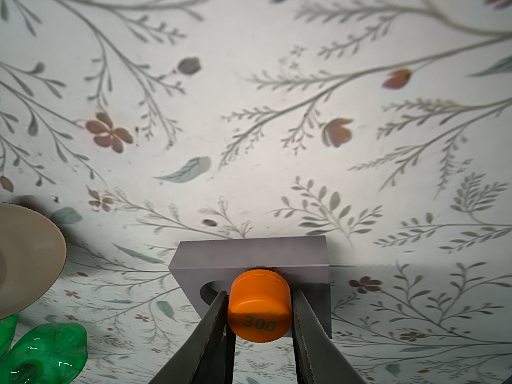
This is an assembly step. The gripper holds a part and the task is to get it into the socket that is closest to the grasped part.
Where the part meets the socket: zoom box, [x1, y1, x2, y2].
[160, 160, 380, 380]
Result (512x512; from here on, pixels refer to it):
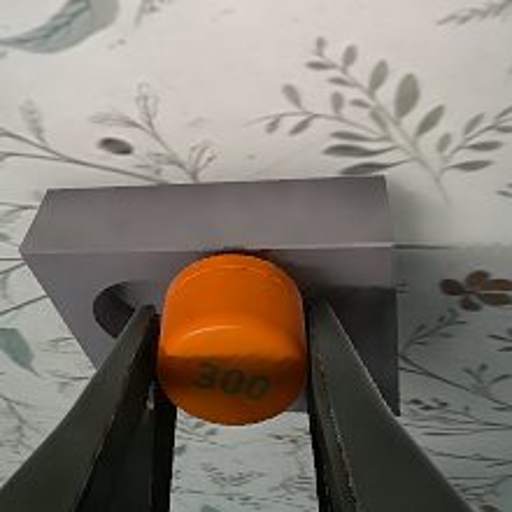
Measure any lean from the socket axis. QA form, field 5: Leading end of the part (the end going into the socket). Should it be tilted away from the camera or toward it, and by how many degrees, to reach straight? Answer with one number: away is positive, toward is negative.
-14°
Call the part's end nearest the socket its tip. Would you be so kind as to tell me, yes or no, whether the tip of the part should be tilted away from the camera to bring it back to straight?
No
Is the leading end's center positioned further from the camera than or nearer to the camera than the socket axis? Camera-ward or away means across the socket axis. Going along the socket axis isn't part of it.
nearer
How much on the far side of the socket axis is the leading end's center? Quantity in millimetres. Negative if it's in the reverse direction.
-23
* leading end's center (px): [233, 308]
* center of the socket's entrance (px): [161, 321]
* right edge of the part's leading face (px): [301, 317]
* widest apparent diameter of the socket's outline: 141 px
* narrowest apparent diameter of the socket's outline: 73 px
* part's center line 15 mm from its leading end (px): [232, 367]
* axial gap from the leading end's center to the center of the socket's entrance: 6 mm
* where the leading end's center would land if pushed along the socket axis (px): [236, 282]
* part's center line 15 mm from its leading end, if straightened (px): [225, 378]
